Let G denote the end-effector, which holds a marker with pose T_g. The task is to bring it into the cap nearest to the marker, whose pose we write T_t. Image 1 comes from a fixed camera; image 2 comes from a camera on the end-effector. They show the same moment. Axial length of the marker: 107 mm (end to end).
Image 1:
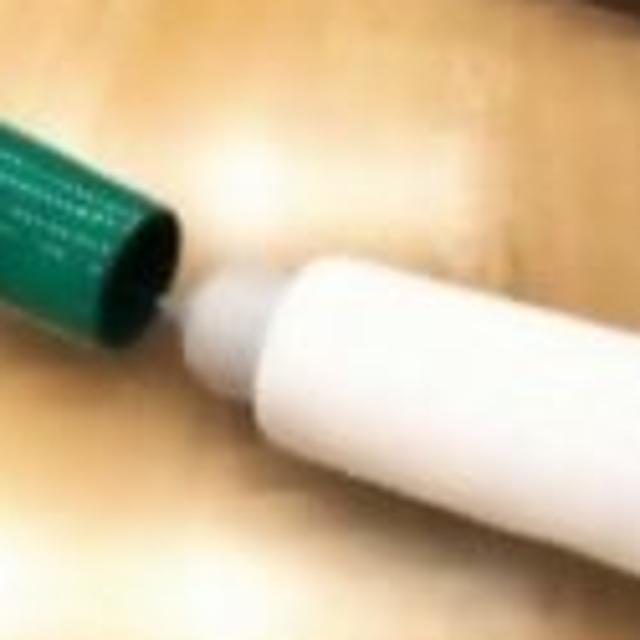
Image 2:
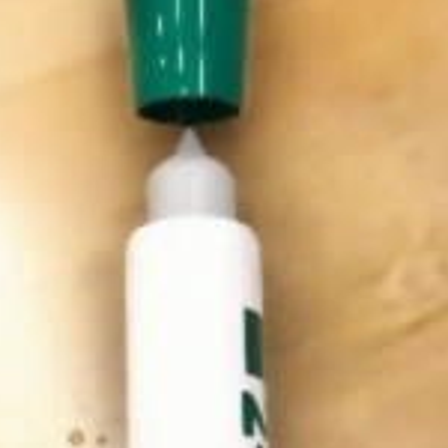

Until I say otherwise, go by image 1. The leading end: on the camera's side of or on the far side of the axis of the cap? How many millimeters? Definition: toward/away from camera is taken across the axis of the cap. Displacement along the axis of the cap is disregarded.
1.4 mm to the far side
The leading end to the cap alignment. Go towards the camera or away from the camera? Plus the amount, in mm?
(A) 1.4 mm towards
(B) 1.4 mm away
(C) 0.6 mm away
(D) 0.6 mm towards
A
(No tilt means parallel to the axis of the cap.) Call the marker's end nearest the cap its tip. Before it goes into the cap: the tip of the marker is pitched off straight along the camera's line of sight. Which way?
Away from the lens
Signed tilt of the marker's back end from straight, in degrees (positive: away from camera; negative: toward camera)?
-7°
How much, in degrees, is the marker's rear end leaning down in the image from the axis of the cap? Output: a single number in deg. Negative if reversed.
-6
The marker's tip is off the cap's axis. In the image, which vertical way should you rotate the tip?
Up
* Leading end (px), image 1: (159, 302)
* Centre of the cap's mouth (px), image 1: (140, 281)
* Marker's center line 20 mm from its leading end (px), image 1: (347, 363)
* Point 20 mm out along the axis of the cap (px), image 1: (325, 366)
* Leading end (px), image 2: (189, 130)
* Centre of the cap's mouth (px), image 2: (188, 111)
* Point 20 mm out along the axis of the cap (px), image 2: (191, 258)
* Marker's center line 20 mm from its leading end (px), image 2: (193, 270)
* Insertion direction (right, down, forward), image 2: [-0.01, -0.99, 0.15]
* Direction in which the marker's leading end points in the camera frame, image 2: [-0.02, -0.95, 0.31]
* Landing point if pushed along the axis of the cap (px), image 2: (189, 114)
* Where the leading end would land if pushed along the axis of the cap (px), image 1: (141, 294)
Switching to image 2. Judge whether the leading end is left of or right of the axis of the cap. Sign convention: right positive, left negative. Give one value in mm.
0.0
